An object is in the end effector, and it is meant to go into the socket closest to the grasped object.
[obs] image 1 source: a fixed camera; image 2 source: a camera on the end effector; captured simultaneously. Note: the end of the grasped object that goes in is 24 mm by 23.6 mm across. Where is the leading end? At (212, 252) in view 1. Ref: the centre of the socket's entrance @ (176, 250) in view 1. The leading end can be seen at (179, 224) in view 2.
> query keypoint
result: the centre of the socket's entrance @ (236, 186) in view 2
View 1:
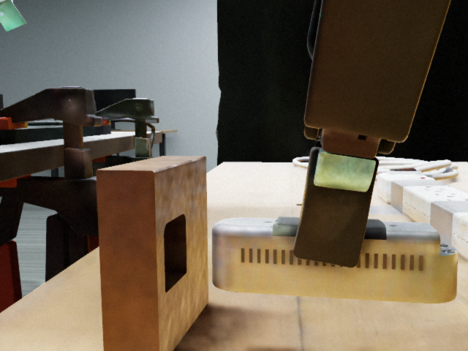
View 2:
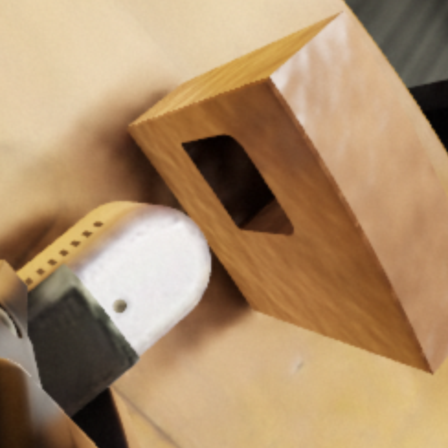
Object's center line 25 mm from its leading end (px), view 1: (277, 255)
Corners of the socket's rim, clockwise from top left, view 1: (163, 225), (185, 212), (186, 272), (165, 294)
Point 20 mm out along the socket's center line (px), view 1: (225, 253)
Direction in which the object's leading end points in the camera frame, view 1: [-0.98, -0.01, 0.20]
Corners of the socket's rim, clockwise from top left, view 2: (179, 143), (232, 132), (300, 236), (238, 229)
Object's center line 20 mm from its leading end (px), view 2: (106, 288)
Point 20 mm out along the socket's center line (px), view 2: (169, 246)
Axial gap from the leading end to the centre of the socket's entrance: 15.8 mm
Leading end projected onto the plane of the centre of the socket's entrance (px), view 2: (232, 177)
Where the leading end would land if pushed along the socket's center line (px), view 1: (173, 250)
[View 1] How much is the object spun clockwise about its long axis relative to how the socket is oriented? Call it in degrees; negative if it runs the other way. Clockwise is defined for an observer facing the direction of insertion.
+2
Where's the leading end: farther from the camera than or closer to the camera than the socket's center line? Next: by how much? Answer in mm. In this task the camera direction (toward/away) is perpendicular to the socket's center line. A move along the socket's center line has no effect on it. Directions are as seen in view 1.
2.6 mm closer
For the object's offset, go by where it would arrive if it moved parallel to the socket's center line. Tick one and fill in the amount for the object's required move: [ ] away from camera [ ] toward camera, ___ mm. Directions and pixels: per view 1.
Away from camera, 2.6 mm
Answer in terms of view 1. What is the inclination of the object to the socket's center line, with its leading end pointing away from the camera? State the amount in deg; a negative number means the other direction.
-1
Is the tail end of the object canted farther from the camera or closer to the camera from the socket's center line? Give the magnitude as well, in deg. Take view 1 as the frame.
1 degree farther
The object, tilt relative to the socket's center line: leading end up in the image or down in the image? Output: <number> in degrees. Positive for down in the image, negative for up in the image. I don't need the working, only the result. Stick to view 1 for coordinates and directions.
+1
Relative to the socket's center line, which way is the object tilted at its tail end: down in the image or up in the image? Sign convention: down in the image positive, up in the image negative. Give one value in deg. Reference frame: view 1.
-1
